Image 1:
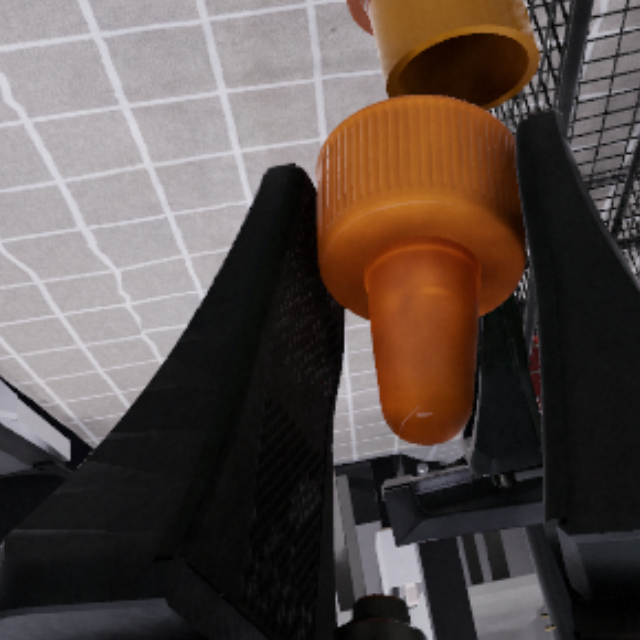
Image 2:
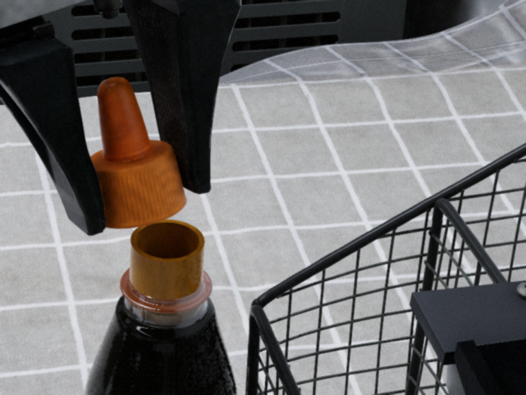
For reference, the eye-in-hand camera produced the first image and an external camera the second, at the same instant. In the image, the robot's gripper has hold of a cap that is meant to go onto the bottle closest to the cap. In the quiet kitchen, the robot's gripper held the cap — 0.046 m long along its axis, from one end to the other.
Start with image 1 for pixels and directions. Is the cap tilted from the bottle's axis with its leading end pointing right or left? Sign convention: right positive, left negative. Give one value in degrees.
7
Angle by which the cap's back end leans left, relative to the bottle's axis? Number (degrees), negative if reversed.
7
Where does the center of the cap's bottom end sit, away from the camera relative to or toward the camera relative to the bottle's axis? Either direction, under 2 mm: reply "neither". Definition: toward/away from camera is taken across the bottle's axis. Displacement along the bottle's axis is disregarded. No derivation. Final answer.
neither
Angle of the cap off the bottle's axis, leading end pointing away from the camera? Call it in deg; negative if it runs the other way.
17
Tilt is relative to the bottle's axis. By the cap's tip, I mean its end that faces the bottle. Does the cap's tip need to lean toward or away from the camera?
It needs to lean toward the camera.
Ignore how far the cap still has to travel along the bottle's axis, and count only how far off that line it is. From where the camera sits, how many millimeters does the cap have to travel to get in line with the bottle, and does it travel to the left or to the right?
10.4 mm, to the right
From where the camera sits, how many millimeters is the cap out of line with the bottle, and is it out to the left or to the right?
10.4 mm, to the left
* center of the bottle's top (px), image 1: (463, 75)
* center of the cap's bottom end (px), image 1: (419, 170)
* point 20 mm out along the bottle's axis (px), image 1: (492, 182)
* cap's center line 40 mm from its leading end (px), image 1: (428, 393)
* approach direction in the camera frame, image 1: [-0.18, -0.87, 0.47]
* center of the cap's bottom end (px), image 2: (140, 210)
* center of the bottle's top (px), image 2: (167, 240)
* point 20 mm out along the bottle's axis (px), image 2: (169, 190)
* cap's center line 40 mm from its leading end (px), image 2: (116, 96)
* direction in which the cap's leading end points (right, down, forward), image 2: [0.17, 0.92, 0.34]
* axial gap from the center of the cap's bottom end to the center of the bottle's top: 14.6 mm
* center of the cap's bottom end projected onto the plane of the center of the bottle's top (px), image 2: (139, 246)
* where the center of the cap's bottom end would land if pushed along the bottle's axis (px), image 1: (401, 93)
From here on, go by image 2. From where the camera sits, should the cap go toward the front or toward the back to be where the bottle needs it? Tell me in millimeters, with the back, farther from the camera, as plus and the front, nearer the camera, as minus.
+4.2 mm
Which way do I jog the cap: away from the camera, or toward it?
away
